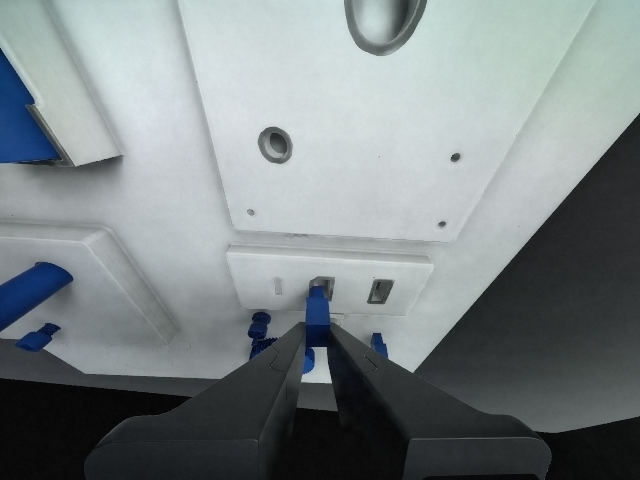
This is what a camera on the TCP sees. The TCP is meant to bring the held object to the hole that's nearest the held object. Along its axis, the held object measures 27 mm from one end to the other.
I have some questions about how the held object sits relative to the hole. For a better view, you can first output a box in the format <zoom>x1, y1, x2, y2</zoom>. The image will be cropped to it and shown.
<zoom>260, 260, 370, 370</zoom>
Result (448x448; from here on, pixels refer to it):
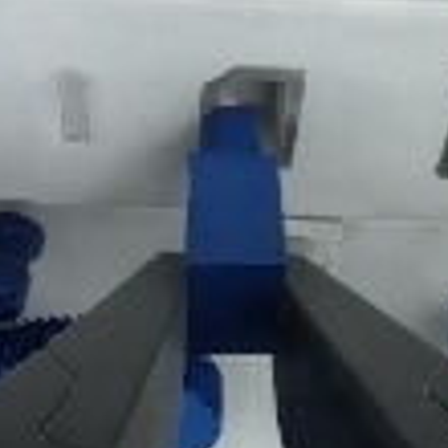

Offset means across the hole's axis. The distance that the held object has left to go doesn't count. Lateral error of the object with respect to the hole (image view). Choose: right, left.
Left

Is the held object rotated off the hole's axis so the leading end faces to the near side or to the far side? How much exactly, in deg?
2° to the far side

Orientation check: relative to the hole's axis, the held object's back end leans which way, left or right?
right

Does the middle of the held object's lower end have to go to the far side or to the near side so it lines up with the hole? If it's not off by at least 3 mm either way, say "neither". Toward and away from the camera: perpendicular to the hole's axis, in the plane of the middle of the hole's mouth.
near side

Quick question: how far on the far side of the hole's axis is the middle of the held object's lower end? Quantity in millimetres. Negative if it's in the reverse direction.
+3.8
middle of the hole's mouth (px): (249, 120)
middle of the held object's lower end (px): (227, 143)
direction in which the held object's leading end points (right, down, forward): [-0.04, -0.55, 0.83]
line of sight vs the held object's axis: 50°
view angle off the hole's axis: 50°
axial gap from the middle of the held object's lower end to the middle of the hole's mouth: 1.5 mm
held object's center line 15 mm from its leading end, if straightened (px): (223, 232)
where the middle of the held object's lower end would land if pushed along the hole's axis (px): (227, 135)
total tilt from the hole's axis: 4°
